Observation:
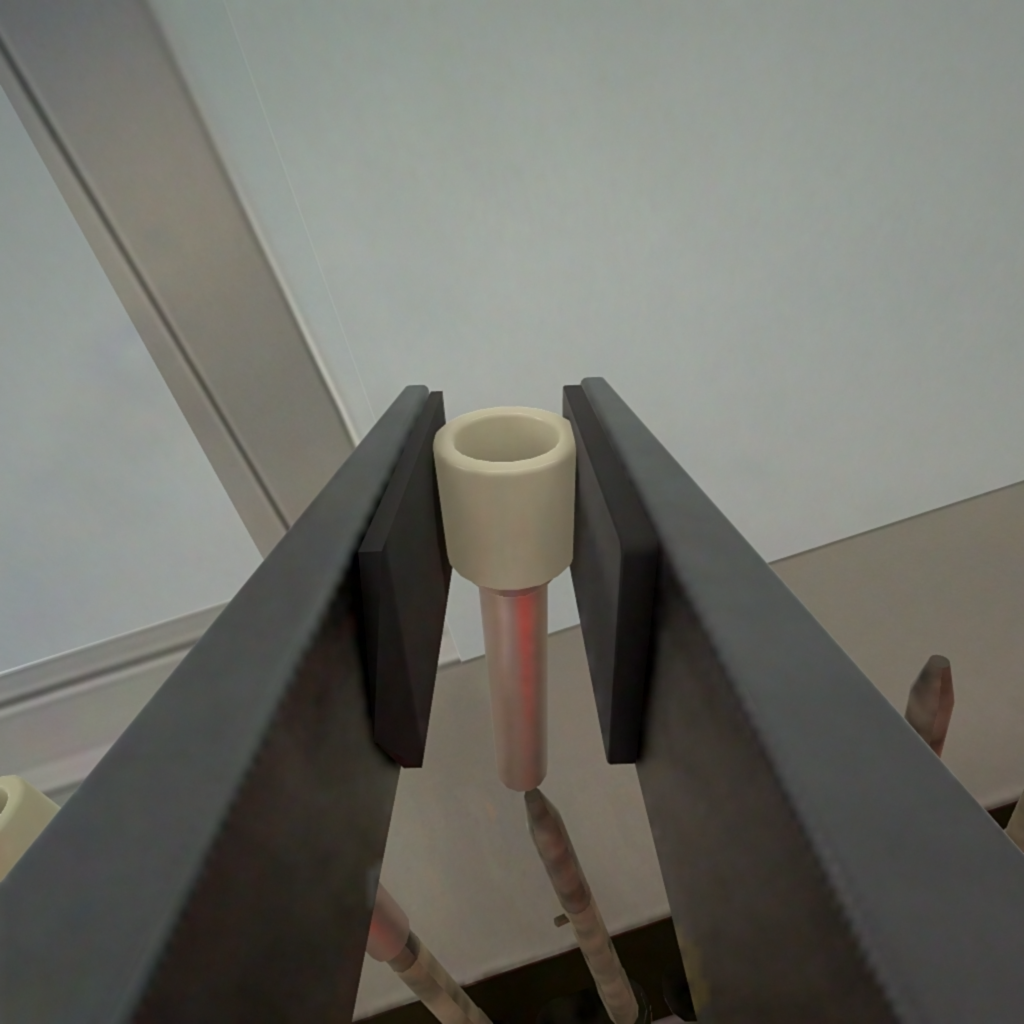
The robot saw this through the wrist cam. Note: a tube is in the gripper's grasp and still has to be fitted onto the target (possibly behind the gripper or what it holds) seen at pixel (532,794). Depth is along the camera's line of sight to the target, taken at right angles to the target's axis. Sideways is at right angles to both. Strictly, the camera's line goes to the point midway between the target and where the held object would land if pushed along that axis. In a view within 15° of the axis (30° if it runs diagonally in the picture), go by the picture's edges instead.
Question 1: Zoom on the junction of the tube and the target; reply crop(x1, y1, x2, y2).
crop(460, 660, 600, 800)
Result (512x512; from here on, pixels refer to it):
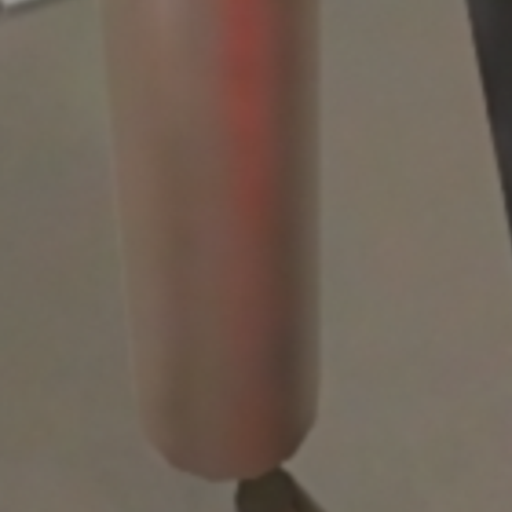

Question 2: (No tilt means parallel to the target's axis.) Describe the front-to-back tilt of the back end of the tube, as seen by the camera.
Leaning toward the camera

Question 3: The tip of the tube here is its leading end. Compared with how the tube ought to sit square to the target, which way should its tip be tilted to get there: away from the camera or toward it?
Toward it

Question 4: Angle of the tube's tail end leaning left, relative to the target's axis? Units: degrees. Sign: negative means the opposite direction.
-11

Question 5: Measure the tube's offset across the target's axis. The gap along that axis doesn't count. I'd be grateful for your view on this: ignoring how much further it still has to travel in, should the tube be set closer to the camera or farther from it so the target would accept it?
closer

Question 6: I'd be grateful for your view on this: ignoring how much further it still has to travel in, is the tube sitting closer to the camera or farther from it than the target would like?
farther
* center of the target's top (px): (264, 492)
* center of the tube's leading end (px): (226, 389)
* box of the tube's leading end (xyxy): [133, 304, 320, 480]
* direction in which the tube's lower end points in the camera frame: [0.04, 0.83, 0.56]
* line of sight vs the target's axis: 32 degrees
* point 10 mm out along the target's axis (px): (226, 403)
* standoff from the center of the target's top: 5.6 mm
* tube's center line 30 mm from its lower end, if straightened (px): (97, 83)
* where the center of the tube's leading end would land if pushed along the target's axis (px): (247, 438)
